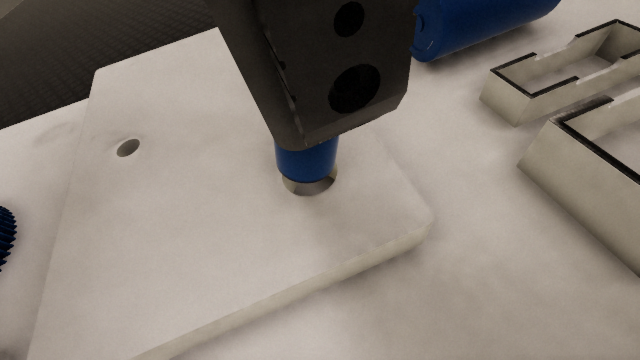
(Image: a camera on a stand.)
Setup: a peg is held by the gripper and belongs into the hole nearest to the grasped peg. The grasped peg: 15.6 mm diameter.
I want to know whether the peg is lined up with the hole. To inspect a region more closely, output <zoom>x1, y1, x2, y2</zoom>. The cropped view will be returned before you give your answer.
<zoom>240, 110, 390, 260</zoom>
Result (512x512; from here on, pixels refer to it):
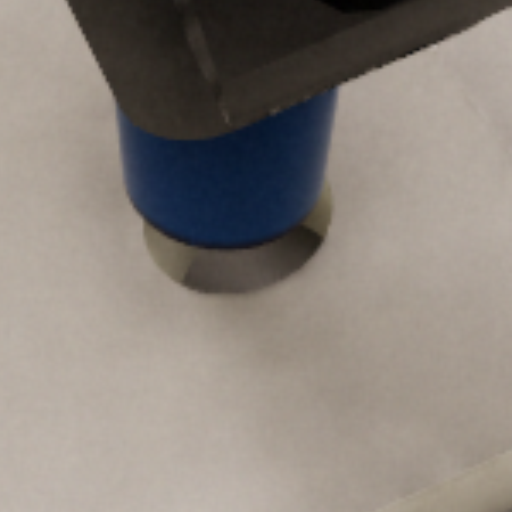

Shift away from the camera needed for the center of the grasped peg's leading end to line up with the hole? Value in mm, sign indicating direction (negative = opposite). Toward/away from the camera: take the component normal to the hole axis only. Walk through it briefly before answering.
Lower end at (224, 172), hole at (236, 211)
Gap along the axis ≈ 11.1 mm
Pushed straight in, it lands at (249, 251)
Its miss has a component of 42.2 px closer to the camera
Scale that way ≈ 9.02 px/mm
Offset = 42.2 / 9.02 = 4.7 mm
=> 4.7

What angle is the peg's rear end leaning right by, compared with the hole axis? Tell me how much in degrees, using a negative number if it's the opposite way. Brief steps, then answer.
Lower end at (224, 172)
10 mm back along its center line: (227, 78)
If it were straight, that would be at (194, 82)
The difference has a component of 31.9 px right
At about 14.5 px/mm, that's 31.9 / 14.5 = 2.2 mm
Its rear end leans asin(2.2 / 10) = 13° that way, so its lower end points left
=> 13
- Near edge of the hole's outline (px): (261, 287)
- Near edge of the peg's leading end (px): (249, 252)
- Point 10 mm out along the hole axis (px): (213, 139)
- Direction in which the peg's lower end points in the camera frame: [-0.06, 0.59, 0.80]
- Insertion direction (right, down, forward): [0.16, 0.56, 0.81]
